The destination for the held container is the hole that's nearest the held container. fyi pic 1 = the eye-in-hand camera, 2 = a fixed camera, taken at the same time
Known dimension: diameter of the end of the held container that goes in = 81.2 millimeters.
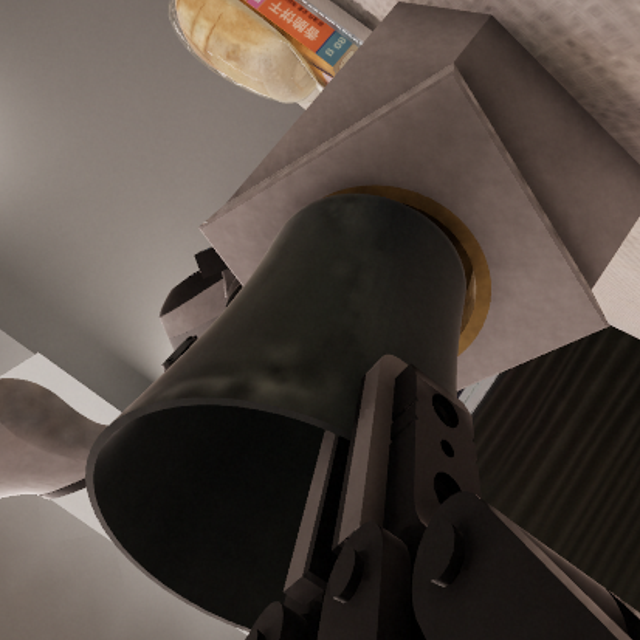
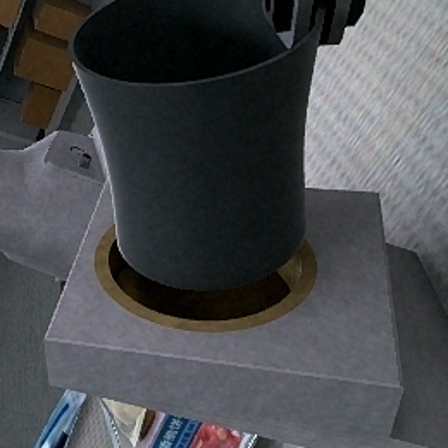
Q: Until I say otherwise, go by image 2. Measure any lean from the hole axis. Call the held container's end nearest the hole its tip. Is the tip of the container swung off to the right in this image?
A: Yes.

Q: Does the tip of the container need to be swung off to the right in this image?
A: No.

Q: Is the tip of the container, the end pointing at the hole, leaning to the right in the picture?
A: Yes

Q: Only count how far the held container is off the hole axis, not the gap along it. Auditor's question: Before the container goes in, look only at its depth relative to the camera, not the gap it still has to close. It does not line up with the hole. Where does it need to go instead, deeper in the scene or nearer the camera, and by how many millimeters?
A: Nearer the camera, 10.3 mm

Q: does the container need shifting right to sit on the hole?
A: no

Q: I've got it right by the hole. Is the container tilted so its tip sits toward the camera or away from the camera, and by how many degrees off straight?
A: Tip away from the camera, 4°
